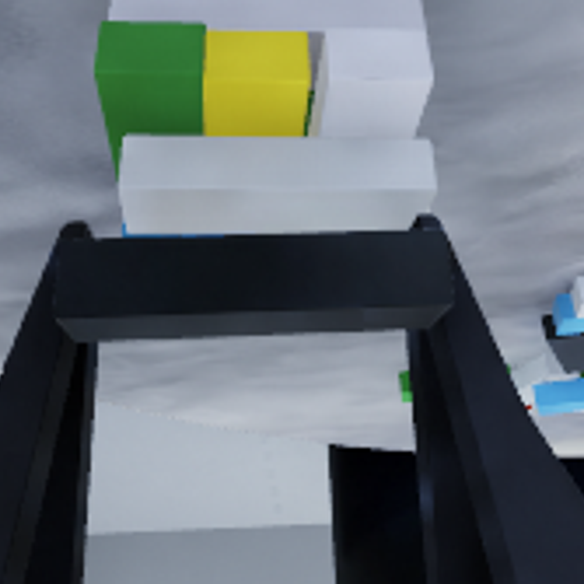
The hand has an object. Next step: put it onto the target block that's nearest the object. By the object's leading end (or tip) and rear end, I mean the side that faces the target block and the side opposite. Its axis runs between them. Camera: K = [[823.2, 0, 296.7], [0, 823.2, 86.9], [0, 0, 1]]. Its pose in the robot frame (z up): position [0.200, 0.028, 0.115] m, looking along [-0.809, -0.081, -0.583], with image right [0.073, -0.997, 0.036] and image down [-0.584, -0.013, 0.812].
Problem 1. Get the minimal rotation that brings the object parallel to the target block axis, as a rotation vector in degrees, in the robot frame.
[-1, 8, 0]
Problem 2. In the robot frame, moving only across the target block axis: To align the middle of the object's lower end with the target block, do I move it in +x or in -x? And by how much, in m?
+x, 0.0002 m
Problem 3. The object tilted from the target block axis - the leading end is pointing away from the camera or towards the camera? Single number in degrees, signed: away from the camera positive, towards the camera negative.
-8
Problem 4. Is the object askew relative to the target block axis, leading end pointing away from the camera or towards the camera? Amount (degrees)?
Towards, 8°
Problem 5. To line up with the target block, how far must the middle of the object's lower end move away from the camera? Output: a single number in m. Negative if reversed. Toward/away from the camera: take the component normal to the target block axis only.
-0.0002
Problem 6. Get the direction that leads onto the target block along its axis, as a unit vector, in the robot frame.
[0.00, 0.00, -1.00]
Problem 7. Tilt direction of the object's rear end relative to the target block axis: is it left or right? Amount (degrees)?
Right, 1°
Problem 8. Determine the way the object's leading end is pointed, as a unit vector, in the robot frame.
[0.13, 0.02, -0.99]
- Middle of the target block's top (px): (255, 110)
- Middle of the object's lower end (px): (254, 250)
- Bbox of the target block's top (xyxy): [200, 79, 313, 137]
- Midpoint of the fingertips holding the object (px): (253, 229)
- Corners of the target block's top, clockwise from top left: (200, 79), (313, 80), (304, 137), (202, 136)
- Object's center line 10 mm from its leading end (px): (256, 323)
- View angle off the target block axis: 56°
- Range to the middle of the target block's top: 13.0 cm
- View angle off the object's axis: 73°
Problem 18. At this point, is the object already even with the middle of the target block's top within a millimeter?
No
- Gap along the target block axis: 0.0237 m
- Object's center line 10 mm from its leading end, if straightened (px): (255, 320)
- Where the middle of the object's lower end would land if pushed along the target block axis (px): (253, 110)
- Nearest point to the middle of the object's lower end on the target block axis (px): (256, 250)
